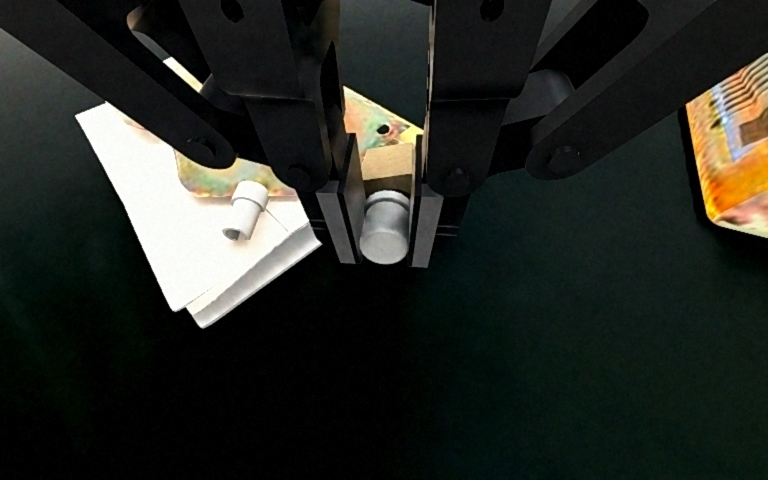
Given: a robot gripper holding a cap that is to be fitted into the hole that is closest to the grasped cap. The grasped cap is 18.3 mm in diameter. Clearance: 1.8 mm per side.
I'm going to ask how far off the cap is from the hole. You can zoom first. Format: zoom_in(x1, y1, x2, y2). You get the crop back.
zoom_in(320, 150, 460, 290)
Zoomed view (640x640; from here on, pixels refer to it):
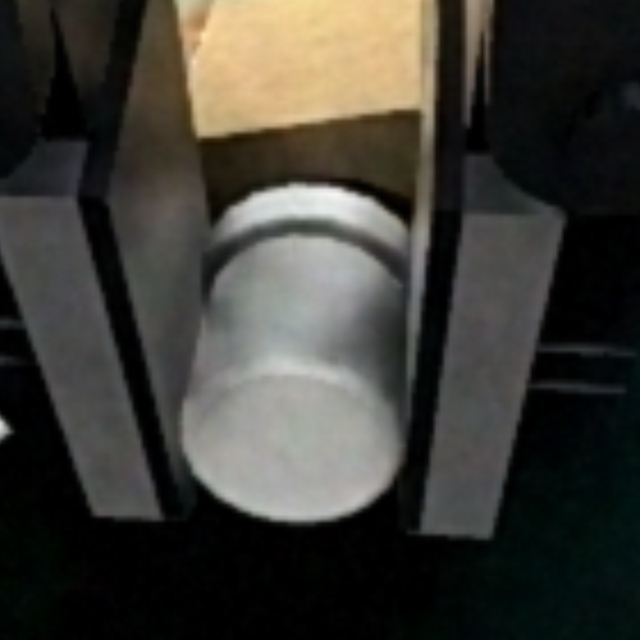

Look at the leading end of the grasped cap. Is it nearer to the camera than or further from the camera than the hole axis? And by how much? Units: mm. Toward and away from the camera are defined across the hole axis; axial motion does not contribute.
3.0 mm nearer

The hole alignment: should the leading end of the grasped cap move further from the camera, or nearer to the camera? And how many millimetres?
3.0 mm further

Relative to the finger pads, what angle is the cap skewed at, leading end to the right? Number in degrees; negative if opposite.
0
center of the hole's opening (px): (332, 296)
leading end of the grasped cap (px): (312, 283)
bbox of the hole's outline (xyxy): [197, 177, 469, 400]
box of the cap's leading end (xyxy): [195, 182, 430, 374]
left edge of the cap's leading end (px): (194, 271)
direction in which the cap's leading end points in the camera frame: [0.09, -0.66, 0.75]
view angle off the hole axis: 36°
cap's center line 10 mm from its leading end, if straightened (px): (303, 364)
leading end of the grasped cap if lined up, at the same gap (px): (330, 317)
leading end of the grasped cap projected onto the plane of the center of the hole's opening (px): (314, 263)
